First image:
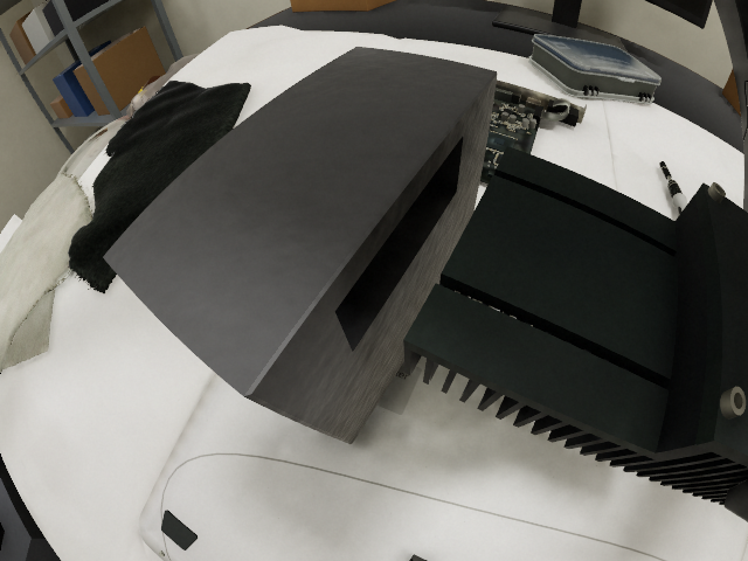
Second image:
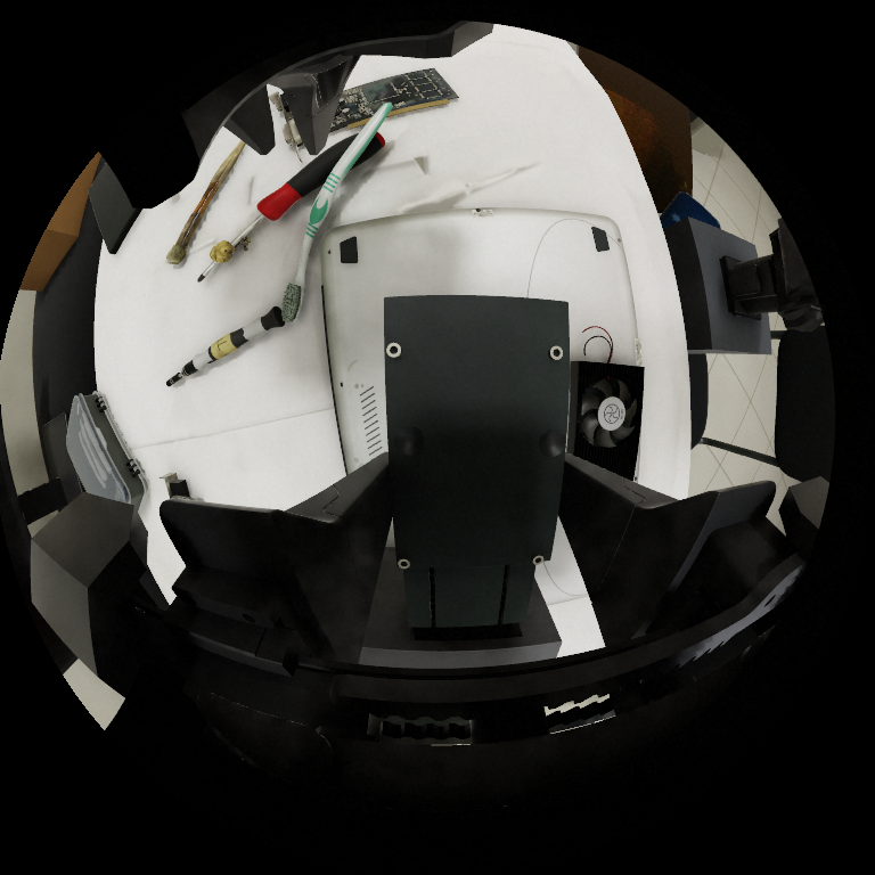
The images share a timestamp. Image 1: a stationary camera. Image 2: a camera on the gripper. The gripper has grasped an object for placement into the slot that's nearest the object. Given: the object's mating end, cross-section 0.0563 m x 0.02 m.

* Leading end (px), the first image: (464, 248)
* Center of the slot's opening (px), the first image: (413, 233)
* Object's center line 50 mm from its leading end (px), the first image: (656, 337)
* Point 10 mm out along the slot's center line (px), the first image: (452, 250)
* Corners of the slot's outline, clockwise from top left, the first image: (463, 135), (456, 191), (352, 352), (335, 311)
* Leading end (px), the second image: (466, 612)
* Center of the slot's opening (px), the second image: (465, 626)
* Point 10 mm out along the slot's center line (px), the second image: (466, 613)
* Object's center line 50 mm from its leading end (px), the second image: (469, 529)
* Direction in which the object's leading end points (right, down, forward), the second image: [0.01, 0.98, 0.22]
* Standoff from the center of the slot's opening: 12 mm
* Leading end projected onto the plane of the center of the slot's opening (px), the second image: (465, 628)
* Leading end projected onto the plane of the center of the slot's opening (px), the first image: (414, 228)

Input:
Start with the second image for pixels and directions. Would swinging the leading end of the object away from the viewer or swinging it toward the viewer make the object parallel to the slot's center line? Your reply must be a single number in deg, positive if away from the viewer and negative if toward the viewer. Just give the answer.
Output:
-0.6

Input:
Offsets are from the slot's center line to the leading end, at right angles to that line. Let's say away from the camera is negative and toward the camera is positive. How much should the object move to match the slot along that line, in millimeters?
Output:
-2 mm

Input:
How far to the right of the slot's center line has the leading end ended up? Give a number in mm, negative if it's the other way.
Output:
0

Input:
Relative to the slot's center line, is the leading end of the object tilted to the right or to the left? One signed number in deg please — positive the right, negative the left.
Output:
0.8
